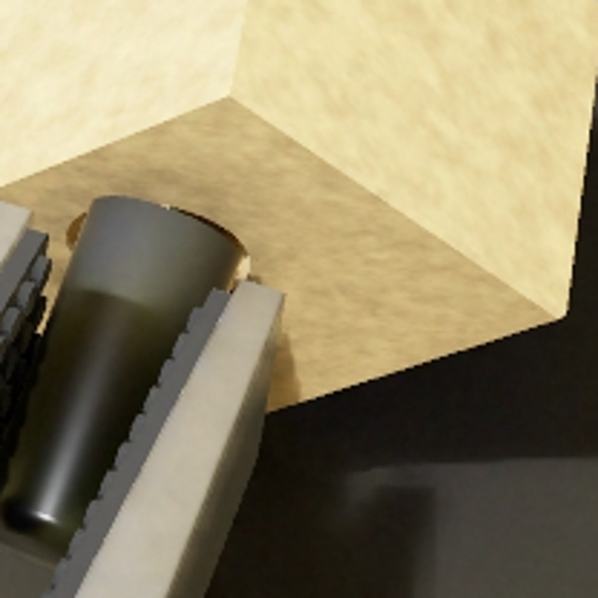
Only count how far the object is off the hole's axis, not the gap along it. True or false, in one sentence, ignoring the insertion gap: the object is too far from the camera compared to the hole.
False, it is not too far from the camera.

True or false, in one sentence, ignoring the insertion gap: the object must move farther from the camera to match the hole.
True, it must move farther from the camera.

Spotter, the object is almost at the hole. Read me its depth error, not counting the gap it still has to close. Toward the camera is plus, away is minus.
+7.5 mm

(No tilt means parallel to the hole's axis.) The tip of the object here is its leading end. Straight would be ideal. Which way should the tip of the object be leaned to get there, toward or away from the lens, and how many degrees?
Away from the lens, 11.5°

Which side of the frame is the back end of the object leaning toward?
Left
